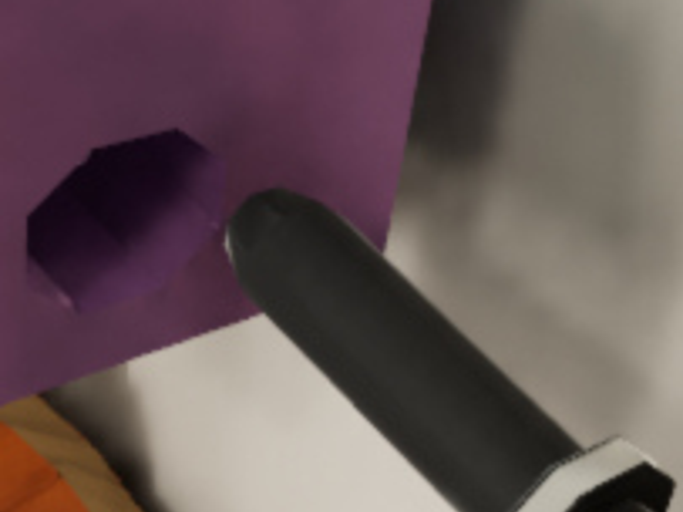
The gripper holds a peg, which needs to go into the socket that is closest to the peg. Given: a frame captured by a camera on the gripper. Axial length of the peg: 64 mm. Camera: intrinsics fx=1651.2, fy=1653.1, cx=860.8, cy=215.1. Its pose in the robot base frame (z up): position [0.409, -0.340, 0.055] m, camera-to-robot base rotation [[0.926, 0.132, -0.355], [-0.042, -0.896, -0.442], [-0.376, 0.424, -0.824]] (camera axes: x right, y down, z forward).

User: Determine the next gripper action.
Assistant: Shift the peg 6 mm left and 3 mm to the near side. Then push it straight in.

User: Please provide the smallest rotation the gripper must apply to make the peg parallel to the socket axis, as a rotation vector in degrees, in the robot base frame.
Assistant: [0, 0, 0]

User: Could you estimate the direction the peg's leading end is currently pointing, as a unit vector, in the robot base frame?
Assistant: [-0.88, 0.36, -0.31]

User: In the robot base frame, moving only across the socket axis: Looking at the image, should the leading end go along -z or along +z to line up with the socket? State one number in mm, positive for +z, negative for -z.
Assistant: 6

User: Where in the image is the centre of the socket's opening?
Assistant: (129, 222)

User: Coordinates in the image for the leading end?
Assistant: (258, 218)

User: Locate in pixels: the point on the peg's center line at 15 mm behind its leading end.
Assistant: (405, 364)

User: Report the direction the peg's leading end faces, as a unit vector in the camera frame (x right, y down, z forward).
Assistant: [-0.72, -0.56, 0.41]

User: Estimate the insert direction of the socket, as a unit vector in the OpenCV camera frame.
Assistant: [-0.72, -0.56, 0.41]

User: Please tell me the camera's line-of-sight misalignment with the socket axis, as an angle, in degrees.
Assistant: 48

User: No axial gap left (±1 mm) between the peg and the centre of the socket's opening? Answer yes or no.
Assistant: no

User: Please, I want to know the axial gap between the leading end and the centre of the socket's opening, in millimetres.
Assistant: 4

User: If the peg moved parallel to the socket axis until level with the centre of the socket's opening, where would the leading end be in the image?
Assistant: (224, 184)

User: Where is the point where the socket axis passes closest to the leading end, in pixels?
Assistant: (163, 258)

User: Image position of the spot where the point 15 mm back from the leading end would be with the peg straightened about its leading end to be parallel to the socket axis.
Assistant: (406, 362)
